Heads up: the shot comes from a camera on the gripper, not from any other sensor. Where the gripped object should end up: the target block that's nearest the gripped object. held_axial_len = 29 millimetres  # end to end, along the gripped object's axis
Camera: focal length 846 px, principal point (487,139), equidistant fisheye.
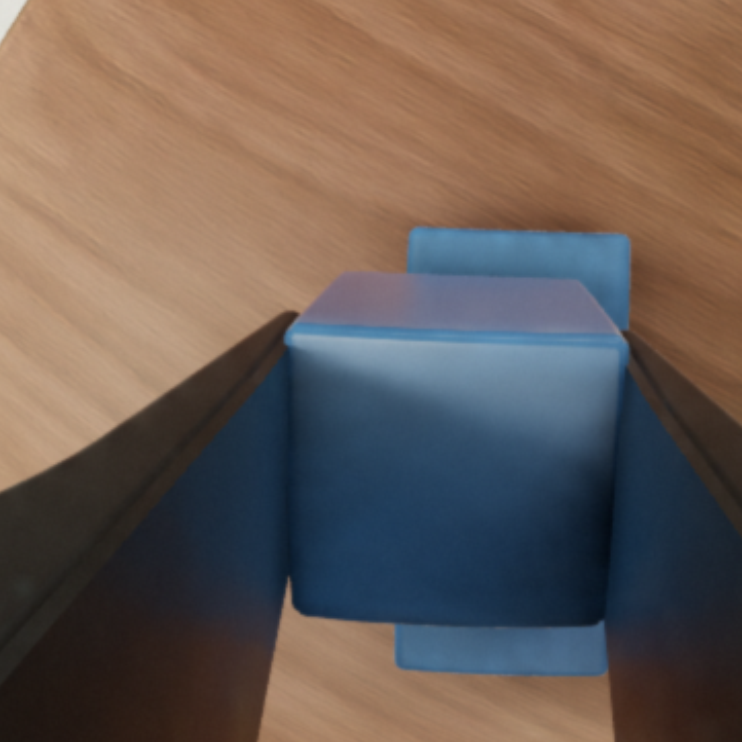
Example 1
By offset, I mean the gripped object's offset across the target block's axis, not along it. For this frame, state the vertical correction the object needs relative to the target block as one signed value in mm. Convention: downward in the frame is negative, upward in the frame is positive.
-10 mm
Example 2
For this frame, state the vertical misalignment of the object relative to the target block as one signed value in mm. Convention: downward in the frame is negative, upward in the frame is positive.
+10 mm
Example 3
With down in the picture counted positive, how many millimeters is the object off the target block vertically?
-10 mm
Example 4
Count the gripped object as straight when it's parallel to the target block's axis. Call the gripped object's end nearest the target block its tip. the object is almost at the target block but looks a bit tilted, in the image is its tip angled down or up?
its tip is angled up.
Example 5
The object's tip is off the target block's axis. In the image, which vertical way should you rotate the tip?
Down
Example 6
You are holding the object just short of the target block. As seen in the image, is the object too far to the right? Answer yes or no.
No
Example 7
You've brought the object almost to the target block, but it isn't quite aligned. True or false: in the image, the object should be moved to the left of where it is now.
False
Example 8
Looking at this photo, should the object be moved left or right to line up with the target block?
It should be moved right.
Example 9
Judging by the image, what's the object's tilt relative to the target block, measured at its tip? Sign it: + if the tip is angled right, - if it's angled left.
-2°
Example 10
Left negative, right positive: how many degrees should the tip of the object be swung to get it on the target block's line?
2°
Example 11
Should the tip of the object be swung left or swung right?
It should be swung right.
